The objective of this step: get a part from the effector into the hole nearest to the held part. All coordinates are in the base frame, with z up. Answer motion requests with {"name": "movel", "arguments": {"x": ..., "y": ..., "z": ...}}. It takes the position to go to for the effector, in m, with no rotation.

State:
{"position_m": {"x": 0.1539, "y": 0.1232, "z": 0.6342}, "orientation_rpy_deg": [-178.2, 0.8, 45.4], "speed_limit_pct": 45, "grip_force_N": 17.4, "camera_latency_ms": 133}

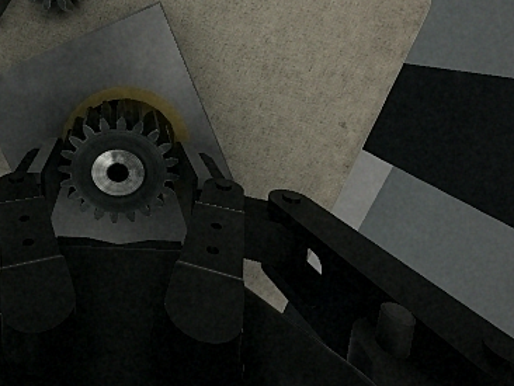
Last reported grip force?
17.4 N
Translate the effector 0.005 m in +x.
{"name": "movel", "arguments": {"x": 0.1589, "y": 0.1232, "z": 0.6342}}
